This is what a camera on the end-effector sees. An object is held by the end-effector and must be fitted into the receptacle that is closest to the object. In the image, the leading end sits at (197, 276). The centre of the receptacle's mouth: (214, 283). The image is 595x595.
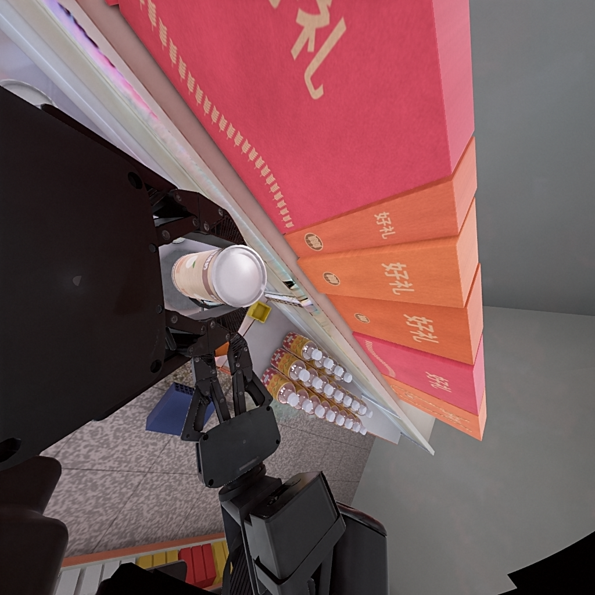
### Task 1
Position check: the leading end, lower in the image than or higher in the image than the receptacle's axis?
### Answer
higher

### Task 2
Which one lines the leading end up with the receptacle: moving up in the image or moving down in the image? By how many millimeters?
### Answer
10.8 mm down

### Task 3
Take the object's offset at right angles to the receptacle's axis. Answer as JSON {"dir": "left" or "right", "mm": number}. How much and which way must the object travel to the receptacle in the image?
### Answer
{"dir": "right", "mm": 22.4}

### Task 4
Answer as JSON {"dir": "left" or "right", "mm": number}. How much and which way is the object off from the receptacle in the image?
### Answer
{"dir": "left", "mm": 22.4}

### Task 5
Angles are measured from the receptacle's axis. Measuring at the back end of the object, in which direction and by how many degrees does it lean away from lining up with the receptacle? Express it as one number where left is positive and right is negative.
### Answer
-14°

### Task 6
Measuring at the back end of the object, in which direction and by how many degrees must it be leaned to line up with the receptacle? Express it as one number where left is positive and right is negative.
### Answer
+14°

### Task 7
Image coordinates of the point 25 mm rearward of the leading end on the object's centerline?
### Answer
(206, 276)

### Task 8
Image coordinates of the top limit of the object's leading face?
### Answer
(196, 253)

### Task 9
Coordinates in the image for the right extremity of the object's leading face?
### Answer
(219, 276)

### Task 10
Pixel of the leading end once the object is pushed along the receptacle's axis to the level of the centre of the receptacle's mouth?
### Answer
(196, 276)

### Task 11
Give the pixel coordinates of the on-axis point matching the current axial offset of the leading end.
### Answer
(215, 283)
